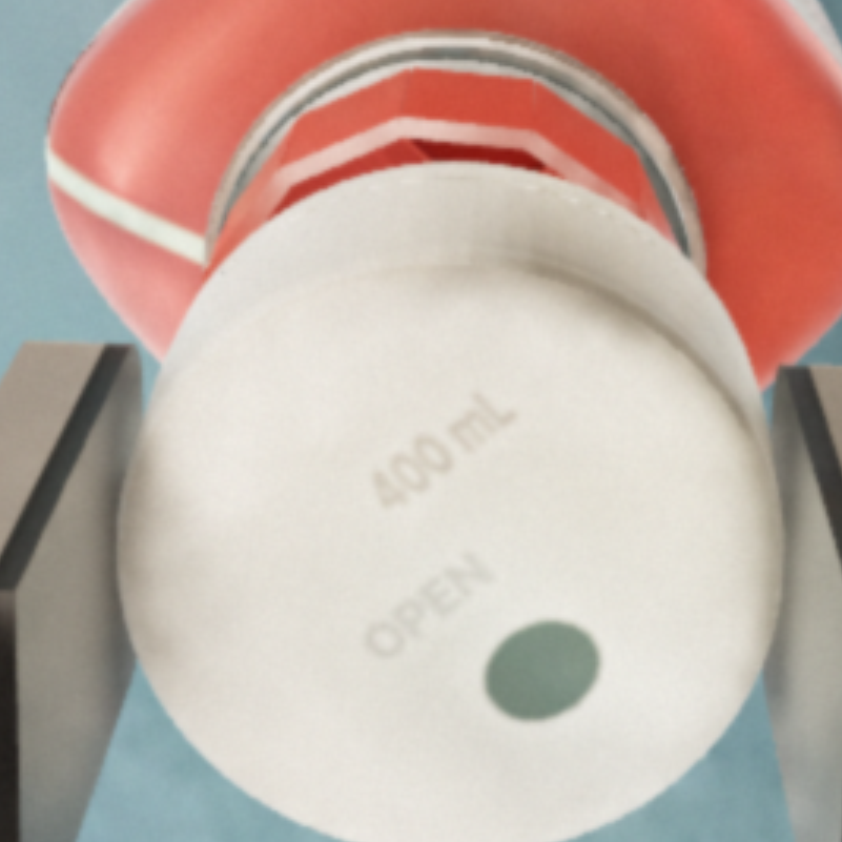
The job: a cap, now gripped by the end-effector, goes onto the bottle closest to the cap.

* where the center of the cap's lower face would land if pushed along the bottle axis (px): (463, 404)
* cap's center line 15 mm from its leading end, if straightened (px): (449, 541)
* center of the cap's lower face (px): (458, 446)
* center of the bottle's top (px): (441, 358)
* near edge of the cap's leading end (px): (493, 161)
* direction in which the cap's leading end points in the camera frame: [0.02, -0.27, 0.96]
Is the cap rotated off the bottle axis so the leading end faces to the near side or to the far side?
near side
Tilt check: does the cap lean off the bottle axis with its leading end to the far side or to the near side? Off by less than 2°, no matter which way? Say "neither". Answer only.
near side
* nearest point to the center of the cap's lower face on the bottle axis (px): (435, 398)
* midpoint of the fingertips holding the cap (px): (451, 535)
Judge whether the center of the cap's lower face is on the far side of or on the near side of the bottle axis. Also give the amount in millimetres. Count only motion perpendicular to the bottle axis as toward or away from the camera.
far side, 3.2 mm
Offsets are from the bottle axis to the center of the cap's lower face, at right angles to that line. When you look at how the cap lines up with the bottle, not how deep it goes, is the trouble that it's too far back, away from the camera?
Yes
